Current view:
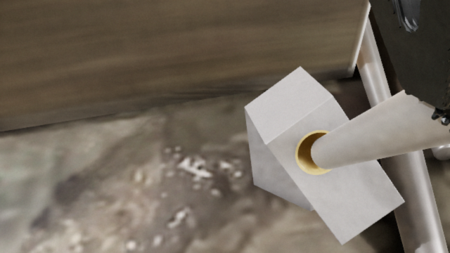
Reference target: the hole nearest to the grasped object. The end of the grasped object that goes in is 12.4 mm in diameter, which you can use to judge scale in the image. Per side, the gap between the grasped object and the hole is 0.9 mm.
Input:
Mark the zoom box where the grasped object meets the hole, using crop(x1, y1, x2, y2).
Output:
crop(220, 23, 450, 253)
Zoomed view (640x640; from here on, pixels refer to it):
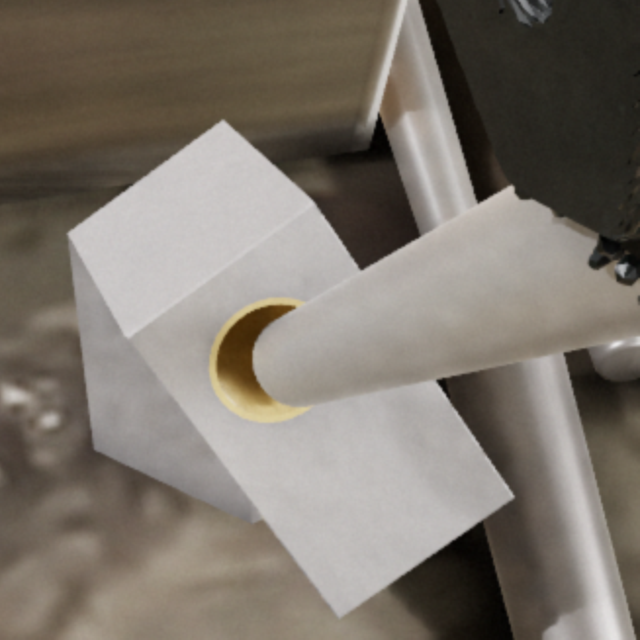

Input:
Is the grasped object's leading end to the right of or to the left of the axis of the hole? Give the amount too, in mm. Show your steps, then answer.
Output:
Leading end at (293, 362), hole at (274, 360)
Gap along the axis ≈ 9.5 mm
Pushed straight in, it lands at (270, 333)
Its miss has a component of 5.0 px to the left
Scale that way ≈ 8.2 px/mm
Offset = 5.0 / 8.2 = 0.6 mm
Answer: left, 0.6 mm

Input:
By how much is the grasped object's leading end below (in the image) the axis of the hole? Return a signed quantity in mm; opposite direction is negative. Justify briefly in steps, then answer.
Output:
Leading end at (293, 362), hole at (274, 360)
Gap along the axis ≈ 9.5 mm
Pushed straight in, it lands at (270, 333)
Its miss has a component of 27.4 px toward the top of the picture
Scale that way ≈ 7.9 px/mm
Offset = 27.4 / 7.9 = 3.5 mm
Answer: -3.5

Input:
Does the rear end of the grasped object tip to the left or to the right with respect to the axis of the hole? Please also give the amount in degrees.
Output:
right, 3°

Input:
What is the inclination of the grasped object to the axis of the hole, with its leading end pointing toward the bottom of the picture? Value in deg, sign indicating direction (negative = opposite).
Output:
28

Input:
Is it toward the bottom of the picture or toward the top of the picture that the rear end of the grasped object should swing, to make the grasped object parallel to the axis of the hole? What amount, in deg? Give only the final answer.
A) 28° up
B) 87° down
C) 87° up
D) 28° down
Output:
D

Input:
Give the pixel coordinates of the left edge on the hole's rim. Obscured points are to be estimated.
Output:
(215, 363)

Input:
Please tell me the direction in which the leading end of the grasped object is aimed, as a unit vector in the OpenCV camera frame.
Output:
[-0.16, 0.17, 0.97]

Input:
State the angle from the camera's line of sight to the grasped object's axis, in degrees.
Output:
20°

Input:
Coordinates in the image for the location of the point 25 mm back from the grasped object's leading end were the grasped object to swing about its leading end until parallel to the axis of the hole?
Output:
(366, 452)
